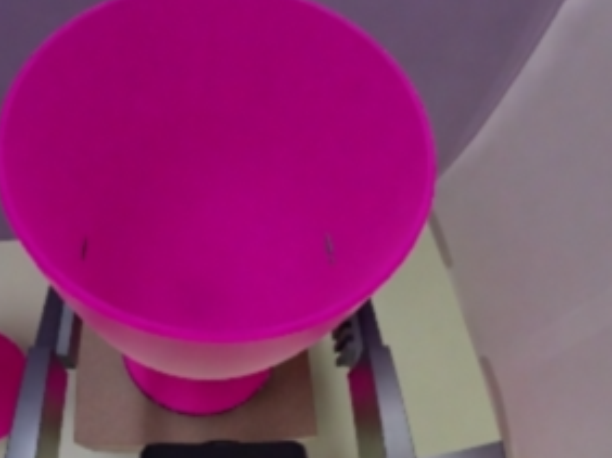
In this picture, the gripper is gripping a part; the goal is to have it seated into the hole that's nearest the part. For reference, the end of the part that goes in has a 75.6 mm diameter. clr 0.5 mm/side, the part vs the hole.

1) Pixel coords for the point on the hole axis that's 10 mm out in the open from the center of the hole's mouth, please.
(200, 333)
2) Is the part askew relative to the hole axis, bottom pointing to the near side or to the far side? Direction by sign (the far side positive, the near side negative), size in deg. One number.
4.3
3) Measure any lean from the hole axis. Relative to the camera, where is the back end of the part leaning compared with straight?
Toward the camera
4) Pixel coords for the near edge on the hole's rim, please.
(189, 415)
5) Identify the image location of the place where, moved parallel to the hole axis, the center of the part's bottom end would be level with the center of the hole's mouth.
(199, 339)
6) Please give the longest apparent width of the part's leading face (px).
155
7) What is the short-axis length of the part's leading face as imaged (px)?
147
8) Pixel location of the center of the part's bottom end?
(199, 337)
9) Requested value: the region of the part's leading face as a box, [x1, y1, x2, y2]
[121, 266, 276, 414]
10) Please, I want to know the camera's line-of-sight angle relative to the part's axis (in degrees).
13.2
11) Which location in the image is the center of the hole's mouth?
(199, 339)
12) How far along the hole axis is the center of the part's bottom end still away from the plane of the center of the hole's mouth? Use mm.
Hard to tell from this far: probably 0 to 24 mm. A closer look would help.
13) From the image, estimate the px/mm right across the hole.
2.0
